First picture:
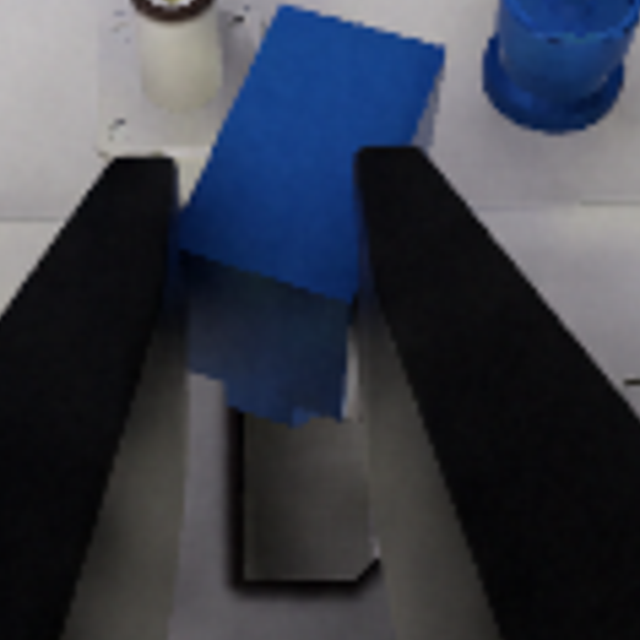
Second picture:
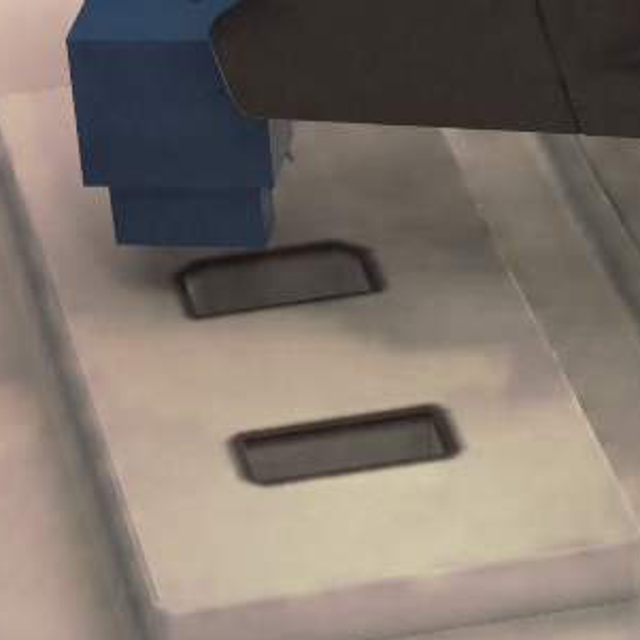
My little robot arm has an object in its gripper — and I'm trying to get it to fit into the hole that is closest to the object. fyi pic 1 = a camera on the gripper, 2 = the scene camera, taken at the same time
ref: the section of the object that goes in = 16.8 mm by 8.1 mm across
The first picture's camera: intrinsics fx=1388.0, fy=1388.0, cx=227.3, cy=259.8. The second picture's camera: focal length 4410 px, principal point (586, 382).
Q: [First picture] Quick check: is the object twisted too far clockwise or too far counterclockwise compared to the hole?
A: clockwise

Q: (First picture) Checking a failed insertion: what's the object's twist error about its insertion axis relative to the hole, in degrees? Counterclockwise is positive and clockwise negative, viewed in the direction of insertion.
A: -21°

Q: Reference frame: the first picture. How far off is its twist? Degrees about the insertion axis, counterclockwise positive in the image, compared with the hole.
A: -21

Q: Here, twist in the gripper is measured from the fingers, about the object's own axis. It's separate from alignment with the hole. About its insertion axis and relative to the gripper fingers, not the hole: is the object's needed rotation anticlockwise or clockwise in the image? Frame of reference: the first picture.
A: anticlockwise

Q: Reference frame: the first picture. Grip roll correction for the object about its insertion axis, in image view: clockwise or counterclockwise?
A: counterclockwise

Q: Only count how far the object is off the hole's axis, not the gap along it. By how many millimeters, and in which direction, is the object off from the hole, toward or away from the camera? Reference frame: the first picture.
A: 8 mm away from the camera

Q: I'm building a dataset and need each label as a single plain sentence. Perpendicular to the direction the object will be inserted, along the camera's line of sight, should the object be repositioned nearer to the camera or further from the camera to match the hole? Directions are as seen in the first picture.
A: It should be repositioned nearer to the camera.

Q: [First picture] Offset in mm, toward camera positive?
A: -8 mm

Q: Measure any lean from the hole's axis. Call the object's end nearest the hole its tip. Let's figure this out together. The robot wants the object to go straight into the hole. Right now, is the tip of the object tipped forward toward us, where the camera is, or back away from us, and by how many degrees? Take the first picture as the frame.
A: Forward toward us, 2 degrees.

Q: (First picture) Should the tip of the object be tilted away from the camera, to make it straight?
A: Yes

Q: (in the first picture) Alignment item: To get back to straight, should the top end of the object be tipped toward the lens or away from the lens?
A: The top end should be tipped 2° toward the lens.
